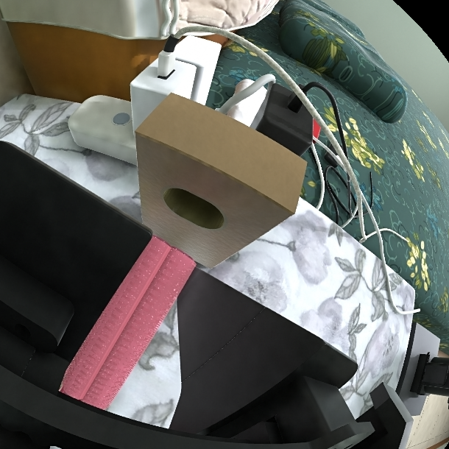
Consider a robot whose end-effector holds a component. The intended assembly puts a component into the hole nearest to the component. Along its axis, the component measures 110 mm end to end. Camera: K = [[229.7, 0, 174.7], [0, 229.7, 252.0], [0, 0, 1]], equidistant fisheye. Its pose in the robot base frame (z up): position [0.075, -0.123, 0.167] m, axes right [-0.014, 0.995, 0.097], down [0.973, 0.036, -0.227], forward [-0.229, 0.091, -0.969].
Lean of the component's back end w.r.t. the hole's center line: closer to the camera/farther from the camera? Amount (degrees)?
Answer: Farther, 8°
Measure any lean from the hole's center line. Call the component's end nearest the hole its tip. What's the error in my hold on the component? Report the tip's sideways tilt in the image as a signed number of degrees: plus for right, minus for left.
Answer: 2°
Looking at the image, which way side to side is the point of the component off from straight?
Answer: Right
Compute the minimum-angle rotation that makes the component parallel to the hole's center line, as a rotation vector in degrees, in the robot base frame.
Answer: [-4, -7, 3]
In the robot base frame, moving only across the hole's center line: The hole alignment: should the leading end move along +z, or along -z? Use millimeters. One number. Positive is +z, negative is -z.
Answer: 8.4
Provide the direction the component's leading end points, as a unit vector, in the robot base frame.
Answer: [-0.86, 0.48, 0.14]
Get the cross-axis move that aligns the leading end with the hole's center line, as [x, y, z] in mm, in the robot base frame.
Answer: [0.5, 1.0, 8.4]
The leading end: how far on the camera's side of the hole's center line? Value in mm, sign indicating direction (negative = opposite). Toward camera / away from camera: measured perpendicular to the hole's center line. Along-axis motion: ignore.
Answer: -8.4
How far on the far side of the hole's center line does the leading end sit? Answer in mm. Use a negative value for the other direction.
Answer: 8.4
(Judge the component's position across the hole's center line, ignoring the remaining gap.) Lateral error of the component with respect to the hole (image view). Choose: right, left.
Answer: Left
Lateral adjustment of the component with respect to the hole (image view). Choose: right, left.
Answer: Right
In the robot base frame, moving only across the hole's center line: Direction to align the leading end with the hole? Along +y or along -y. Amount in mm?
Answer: +y, 1.0 mm
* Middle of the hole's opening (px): (193, 210)
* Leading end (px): (170, 247)
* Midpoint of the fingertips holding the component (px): (167, 259)
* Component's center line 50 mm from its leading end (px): (115, 340)
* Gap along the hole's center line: 17.4 mm
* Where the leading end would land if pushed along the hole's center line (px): (187, 216)
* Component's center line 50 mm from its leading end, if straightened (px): (117, 347)
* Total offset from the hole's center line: 8.5 mm
